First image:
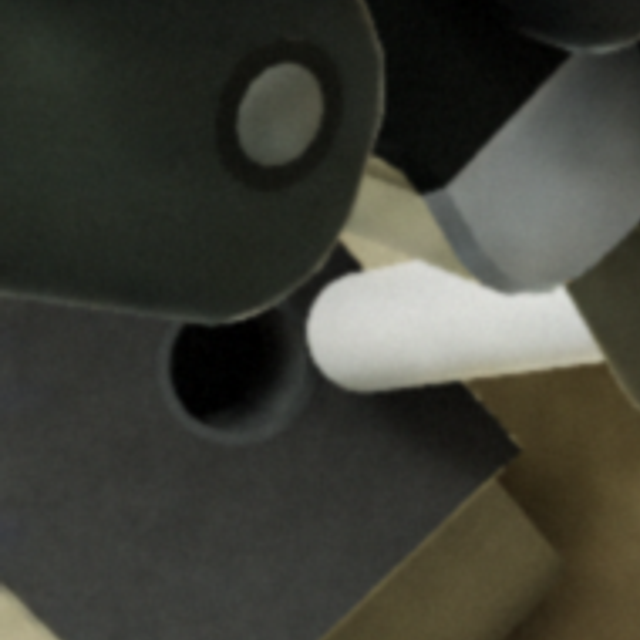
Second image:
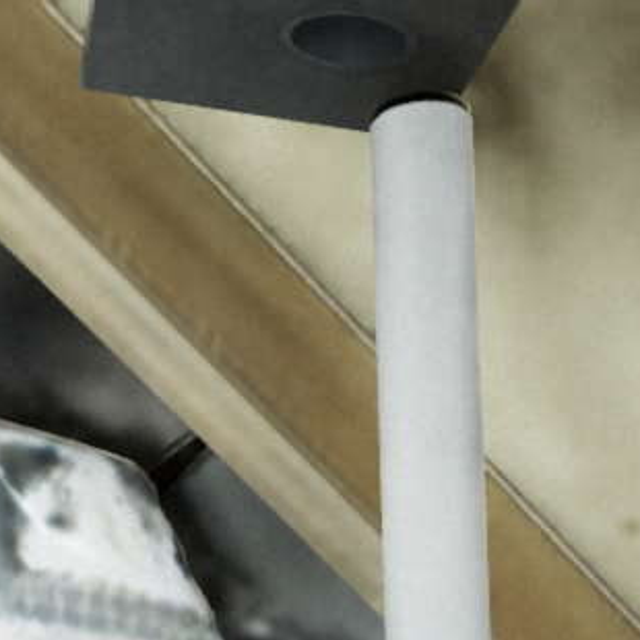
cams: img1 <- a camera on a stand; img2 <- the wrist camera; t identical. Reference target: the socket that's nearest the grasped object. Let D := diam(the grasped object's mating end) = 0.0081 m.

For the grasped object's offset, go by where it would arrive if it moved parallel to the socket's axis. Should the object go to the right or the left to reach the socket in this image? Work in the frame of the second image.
The left
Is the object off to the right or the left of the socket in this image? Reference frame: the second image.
The right
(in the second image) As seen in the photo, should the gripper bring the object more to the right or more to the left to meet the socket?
It should bring it more to the left.
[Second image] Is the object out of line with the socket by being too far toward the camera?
No
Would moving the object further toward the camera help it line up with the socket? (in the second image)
Yes
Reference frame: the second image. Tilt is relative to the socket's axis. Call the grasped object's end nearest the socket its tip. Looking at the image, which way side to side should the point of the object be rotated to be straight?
Right
